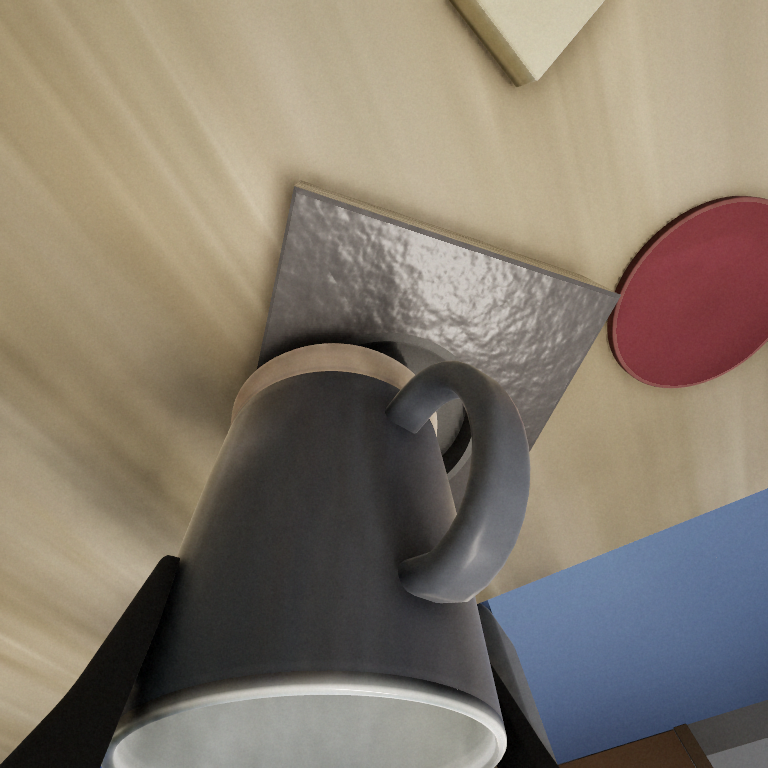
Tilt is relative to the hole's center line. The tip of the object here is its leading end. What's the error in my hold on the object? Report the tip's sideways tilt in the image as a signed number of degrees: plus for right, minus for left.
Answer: 4°
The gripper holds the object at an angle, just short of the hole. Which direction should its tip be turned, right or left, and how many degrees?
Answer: Left, 4 degrees
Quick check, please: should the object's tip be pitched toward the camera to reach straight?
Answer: No
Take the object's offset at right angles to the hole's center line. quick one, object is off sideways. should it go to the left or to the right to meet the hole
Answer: to the right
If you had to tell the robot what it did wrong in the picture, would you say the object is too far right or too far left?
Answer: I'd say it's too far left.
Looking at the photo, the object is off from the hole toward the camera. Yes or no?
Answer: Yes
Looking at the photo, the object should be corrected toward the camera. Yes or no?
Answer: No
